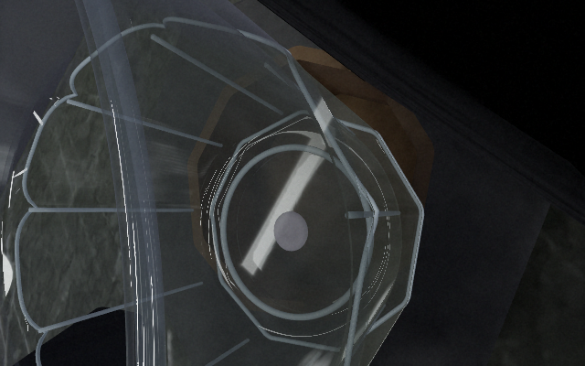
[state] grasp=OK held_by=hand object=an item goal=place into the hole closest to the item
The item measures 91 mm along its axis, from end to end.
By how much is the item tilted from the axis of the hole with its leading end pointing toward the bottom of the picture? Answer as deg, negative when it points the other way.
-4.3
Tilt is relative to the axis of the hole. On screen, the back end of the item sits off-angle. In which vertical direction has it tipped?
Down
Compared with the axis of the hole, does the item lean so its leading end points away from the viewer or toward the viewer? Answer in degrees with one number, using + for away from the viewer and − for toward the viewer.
-0.9
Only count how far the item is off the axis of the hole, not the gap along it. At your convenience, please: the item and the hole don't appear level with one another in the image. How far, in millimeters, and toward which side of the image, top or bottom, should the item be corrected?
Toward the top, 13.1 mm
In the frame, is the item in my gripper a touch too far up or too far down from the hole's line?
down
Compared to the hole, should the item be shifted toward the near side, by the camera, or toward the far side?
Toward the far side, 9.4 mm.
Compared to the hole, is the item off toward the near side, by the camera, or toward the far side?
Toward the near side, 9.4 mm.
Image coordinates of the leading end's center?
(304, 229)
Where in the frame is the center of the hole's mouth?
(291, 179)
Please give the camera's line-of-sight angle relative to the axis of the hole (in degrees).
28.9
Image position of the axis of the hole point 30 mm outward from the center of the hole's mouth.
(230, 165)
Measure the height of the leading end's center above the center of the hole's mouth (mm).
6.2
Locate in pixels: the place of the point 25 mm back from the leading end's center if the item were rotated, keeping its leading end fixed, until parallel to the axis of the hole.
(253, 227)
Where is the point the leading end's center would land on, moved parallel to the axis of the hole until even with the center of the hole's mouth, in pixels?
(314, 229)
